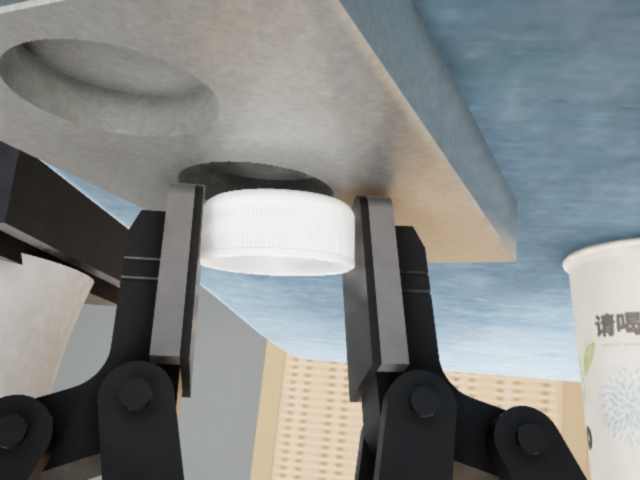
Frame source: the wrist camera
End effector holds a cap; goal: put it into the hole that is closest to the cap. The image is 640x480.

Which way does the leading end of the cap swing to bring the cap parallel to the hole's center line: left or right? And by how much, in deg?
right, 3°
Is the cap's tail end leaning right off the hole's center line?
yes
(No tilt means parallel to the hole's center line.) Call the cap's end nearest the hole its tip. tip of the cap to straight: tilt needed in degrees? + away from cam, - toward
+4°
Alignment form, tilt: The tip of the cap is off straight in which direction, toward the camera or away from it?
The tip is off straight by 4° toward the camera.
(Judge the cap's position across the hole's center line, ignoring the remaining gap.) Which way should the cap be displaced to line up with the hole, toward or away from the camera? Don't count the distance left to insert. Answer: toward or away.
away
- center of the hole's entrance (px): (256, 189)
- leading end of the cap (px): (279, 203)
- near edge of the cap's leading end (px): (282, 186)
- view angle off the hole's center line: 73°
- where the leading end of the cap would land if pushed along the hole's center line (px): (280, 188)
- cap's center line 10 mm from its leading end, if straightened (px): (274, 250)
